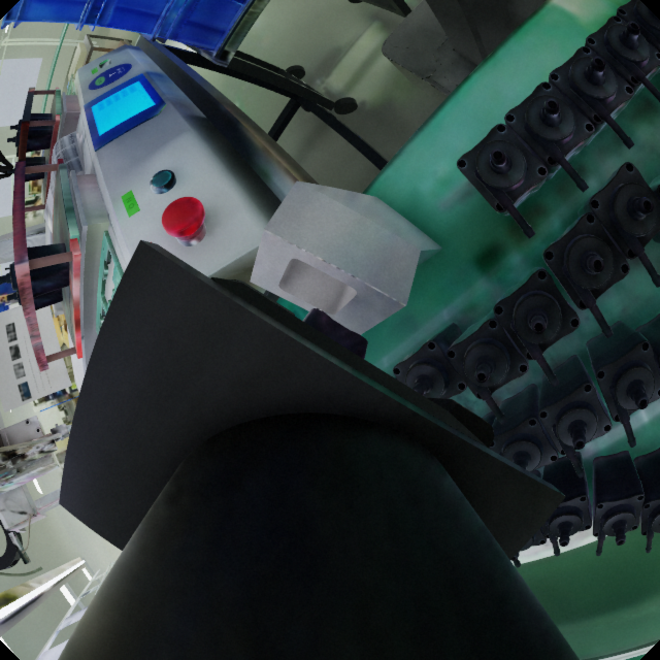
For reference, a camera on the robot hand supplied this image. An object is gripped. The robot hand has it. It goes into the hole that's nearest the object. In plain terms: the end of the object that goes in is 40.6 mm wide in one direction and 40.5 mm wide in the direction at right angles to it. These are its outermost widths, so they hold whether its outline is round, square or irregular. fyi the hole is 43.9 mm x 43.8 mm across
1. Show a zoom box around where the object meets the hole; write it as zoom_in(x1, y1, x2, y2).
zoom_in(230, 180, 460, 410)
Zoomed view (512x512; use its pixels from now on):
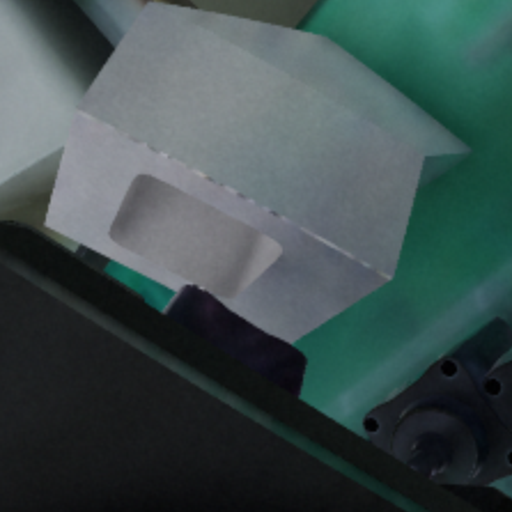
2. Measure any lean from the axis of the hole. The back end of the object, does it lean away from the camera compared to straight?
No
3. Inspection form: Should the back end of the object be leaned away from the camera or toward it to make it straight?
The back end should be leaned 25° away from the camera.
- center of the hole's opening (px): [189, 242]
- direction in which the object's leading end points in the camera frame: [0.29, -0.60, 0.75]
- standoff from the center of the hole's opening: 30 mm
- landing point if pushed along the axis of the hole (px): [253, 269]
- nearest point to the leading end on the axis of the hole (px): [148, 333]
